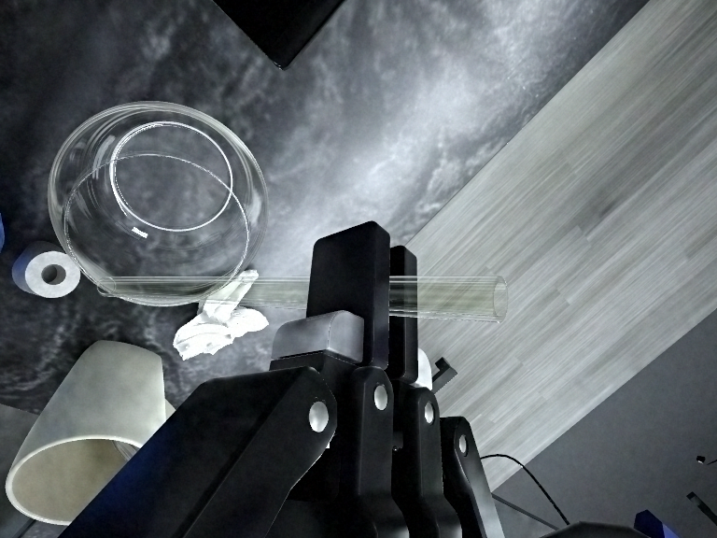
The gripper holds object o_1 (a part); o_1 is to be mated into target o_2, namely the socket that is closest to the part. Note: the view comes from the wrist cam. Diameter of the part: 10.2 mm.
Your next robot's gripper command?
Swing the part's tail end 4° down in the image, pivoting on its leading end. Move the part 1.4 mm up in the image. Then push it straight in.
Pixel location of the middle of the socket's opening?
(53, 274)
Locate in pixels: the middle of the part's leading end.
(106, 286)
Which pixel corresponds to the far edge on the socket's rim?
(65, 276)
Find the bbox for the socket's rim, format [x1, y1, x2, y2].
[41, 264, 66, 284]
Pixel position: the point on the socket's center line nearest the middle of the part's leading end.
(105, 283)
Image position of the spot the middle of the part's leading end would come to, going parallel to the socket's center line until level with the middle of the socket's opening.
(54, 276)
